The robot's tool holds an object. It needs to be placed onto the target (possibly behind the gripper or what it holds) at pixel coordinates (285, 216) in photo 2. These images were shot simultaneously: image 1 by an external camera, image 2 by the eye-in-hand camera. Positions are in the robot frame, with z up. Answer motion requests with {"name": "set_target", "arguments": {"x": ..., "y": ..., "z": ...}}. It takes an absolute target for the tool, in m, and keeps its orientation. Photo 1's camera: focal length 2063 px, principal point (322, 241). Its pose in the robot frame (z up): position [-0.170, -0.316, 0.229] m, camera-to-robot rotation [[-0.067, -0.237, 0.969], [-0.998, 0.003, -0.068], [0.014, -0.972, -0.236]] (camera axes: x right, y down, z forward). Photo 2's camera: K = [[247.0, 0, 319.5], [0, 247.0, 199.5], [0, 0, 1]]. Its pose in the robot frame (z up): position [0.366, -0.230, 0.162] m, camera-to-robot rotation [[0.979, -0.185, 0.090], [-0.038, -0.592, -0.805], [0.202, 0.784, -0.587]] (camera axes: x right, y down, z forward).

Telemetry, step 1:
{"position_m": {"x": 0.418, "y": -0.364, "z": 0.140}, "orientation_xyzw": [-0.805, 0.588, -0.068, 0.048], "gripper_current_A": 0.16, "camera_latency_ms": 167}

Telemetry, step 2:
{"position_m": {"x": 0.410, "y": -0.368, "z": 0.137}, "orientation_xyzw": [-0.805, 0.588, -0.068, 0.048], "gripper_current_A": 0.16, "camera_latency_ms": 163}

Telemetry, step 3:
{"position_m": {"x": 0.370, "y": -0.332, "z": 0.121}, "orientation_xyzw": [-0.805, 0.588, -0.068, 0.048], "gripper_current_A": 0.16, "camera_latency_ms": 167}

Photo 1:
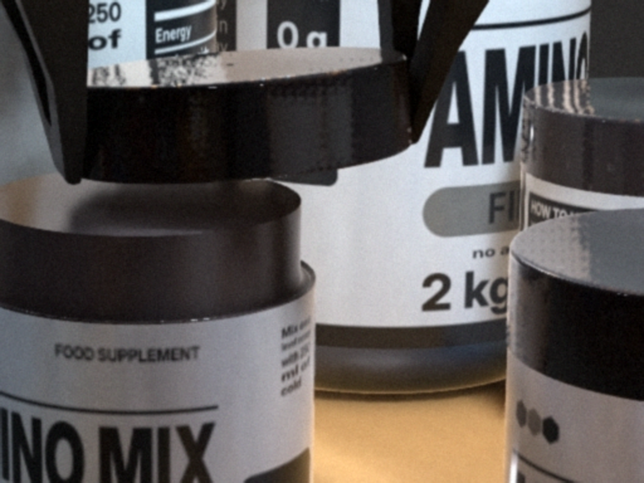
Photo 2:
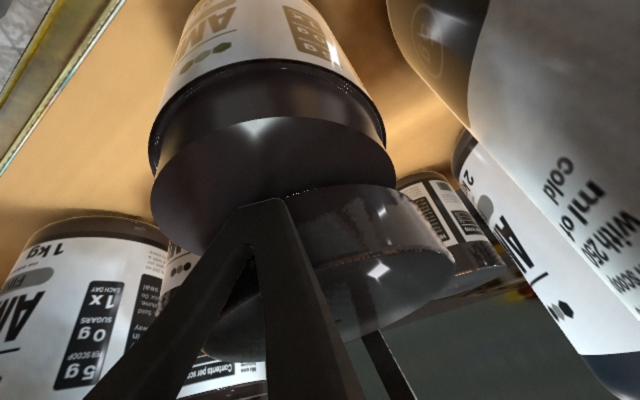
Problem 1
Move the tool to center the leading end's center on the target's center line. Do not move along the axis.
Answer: {"name": "set_target", "arguments": {"x": 0.360, "y": -0.307, "z": 0.121}}
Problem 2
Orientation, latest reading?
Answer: [-0.805, 0.588, -0.068, 0.048]
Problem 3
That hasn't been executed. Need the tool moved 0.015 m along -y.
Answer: {"name": "set_target", "arguments": {"x": 0.370, "y": -0.347, "z": 0.121}}
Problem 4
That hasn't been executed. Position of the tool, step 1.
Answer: {"x": 0.418, "y": -0.364, "z": 0.140}
